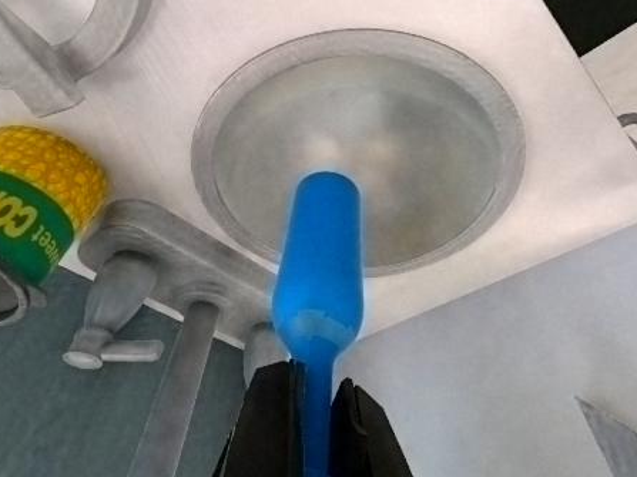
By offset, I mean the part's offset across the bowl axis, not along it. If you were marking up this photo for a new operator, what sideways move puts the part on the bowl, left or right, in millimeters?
Right, 13.2 mm
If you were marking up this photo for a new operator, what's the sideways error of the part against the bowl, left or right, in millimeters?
Left, 13.2 mm
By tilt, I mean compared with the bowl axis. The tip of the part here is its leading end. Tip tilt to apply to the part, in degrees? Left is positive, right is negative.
+3°
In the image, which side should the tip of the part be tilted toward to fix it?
Left
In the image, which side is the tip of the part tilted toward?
Right
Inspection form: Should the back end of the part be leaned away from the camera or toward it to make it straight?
The back end should be leaned 4° away from the camera.
